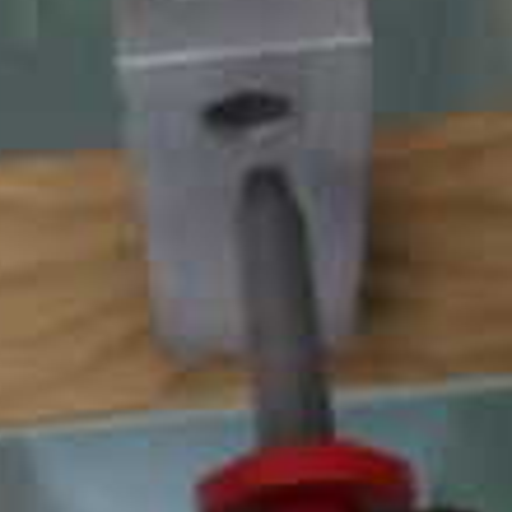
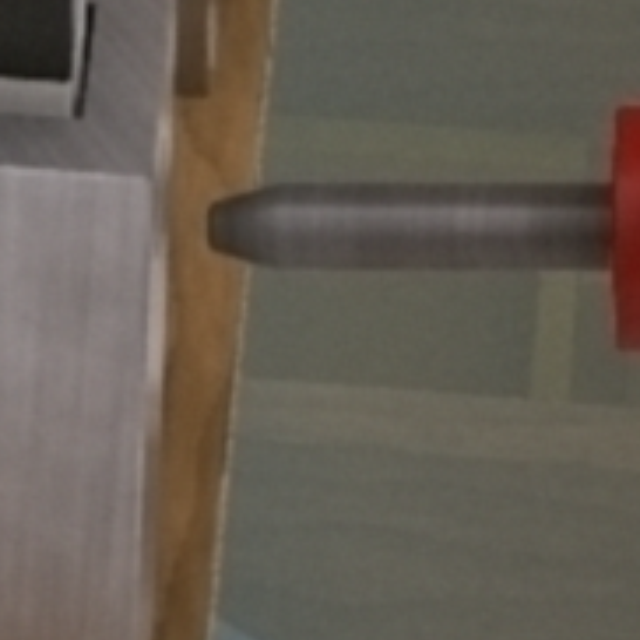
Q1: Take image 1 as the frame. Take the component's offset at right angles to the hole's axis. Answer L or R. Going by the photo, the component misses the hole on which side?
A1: R
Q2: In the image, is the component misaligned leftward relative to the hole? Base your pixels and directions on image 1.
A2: No
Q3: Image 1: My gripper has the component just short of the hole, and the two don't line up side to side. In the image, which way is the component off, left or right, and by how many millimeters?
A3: Right, 0.7 mm
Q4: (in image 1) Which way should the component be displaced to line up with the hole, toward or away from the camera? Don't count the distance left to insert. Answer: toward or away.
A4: toward
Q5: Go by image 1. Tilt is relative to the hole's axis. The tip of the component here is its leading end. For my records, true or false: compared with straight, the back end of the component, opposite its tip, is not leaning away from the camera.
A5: True
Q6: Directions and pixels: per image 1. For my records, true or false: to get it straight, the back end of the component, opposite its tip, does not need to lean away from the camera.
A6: False
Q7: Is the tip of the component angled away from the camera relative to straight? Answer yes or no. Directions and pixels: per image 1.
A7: yes
